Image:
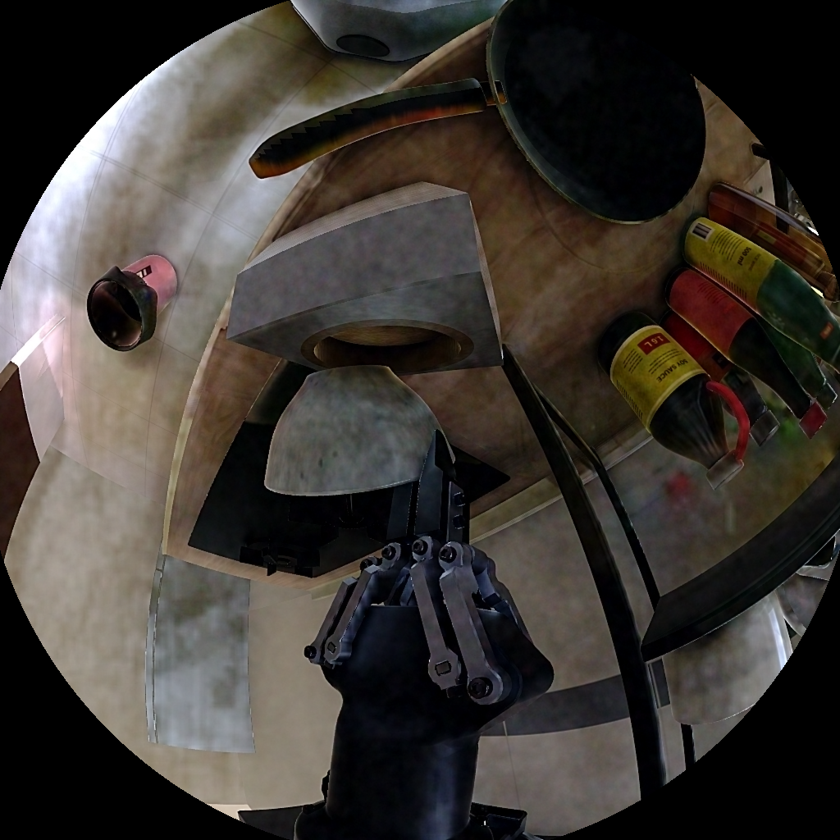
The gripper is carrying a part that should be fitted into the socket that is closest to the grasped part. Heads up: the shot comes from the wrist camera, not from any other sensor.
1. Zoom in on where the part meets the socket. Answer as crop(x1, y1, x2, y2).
crop(250, 230, 600, 580)
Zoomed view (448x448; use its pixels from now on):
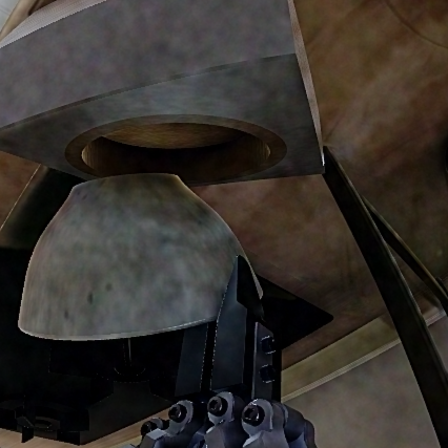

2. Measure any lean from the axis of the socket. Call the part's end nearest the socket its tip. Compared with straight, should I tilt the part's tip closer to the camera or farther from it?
Farther from the camera.

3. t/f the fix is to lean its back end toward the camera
true

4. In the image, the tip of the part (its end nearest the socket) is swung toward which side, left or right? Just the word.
left
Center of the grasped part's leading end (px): (125, 183)
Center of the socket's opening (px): (175, 158)
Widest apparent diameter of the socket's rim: 187 px
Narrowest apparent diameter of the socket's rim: 58 px
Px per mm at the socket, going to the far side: 0.7
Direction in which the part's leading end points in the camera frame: [-0.12, -0.99, -0.03]
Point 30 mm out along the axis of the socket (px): (176, 221)
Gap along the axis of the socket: 12 mm
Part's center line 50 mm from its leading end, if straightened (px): (126, 293)
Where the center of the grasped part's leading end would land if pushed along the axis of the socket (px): (125, 158)
